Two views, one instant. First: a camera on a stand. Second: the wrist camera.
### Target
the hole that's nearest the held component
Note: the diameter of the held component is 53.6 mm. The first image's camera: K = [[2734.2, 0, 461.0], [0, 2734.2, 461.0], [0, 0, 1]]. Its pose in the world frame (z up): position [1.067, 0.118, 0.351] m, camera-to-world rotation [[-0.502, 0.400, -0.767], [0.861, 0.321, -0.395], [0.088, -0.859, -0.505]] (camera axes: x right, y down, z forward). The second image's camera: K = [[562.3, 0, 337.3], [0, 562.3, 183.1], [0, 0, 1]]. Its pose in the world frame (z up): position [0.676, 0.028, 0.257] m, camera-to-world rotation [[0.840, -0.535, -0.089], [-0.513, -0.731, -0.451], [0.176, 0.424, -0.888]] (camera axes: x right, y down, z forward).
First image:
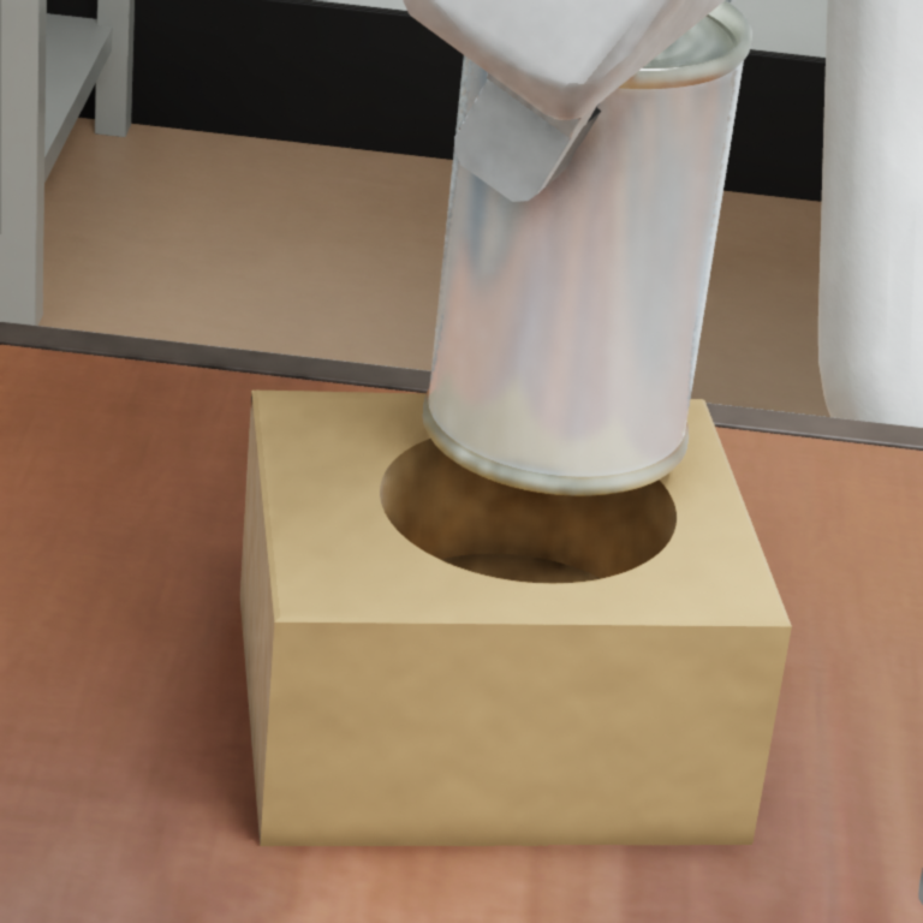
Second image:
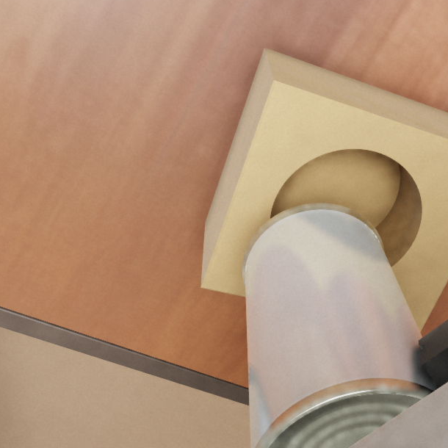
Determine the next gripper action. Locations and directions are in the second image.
Shift the held component 16.9 mm to the right and 10.5 mm toward the viewer. Then slide it straight in.
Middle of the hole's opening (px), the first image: (528, 501)
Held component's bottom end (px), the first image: (554, 428)
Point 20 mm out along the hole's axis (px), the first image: (538, 412)
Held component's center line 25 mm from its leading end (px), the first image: (569, 318)
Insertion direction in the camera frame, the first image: [-0.09, 0.86, 0.51]
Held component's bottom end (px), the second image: (314, 265)
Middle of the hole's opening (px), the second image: (347, 220)
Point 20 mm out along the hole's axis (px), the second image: (358, 248)
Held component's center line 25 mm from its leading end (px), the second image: (324, 306)
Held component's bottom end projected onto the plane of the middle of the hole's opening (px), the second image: (312, 256)
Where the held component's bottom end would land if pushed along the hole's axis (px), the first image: (551, 453)
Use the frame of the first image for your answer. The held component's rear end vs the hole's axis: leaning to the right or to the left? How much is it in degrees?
0°
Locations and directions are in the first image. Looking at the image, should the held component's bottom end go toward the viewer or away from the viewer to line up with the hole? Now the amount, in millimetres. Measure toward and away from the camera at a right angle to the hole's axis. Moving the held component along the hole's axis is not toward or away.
19.6 mm toward
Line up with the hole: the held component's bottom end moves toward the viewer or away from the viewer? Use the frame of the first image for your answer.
Toward
